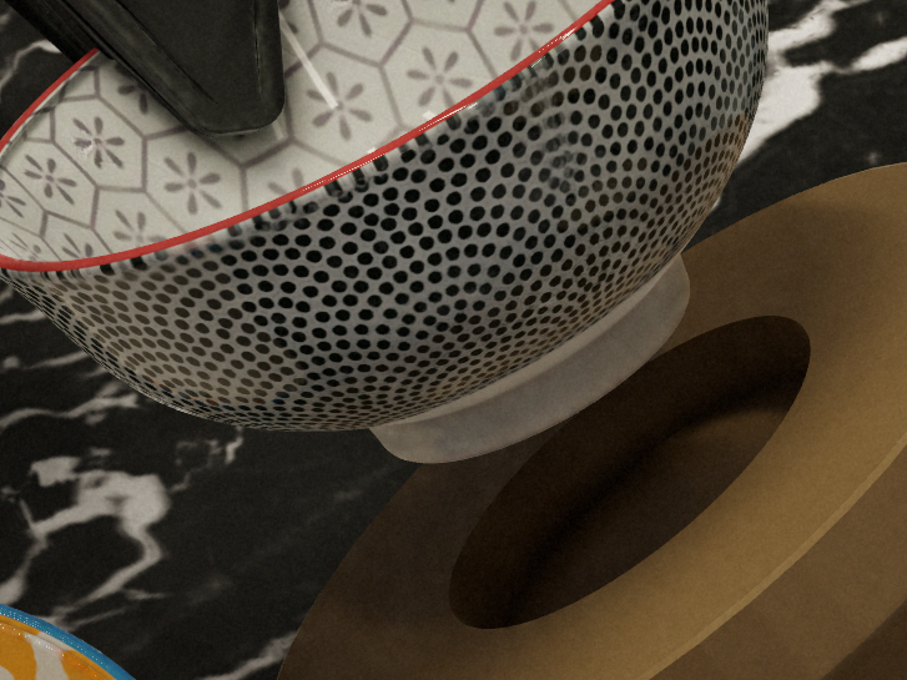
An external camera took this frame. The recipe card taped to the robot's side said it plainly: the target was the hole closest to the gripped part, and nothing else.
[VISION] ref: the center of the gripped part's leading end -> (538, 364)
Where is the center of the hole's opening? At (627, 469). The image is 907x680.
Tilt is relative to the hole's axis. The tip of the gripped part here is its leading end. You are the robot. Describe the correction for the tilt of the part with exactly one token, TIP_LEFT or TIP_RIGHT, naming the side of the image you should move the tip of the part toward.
TIP_RIGHT

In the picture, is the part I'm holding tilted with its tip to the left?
Yes

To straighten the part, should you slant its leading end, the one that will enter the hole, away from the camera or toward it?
toward

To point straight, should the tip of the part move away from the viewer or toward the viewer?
toward

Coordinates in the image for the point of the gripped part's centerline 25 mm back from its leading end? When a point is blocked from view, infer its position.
(455, 217)

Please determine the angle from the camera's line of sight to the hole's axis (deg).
70

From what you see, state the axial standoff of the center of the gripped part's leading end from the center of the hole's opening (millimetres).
20.6
